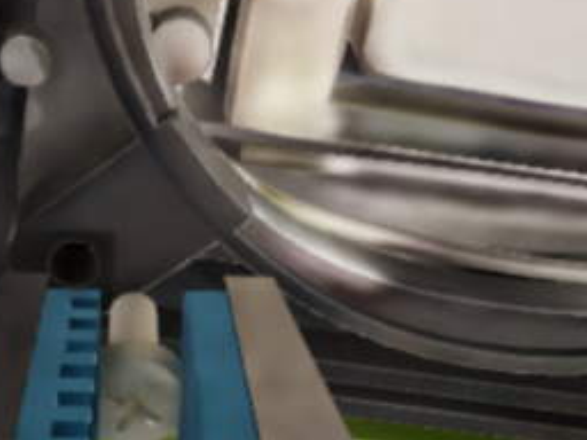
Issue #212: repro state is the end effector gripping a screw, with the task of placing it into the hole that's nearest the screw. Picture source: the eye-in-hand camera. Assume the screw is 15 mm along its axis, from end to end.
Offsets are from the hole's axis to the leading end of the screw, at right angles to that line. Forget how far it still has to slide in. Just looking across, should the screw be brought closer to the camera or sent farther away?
closer
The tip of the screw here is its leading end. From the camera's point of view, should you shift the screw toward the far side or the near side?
The near side
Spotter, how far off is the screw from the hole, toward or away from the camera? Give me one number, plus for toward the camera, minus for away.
-1.7 mm
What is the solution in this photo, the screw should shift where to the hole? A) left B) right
A
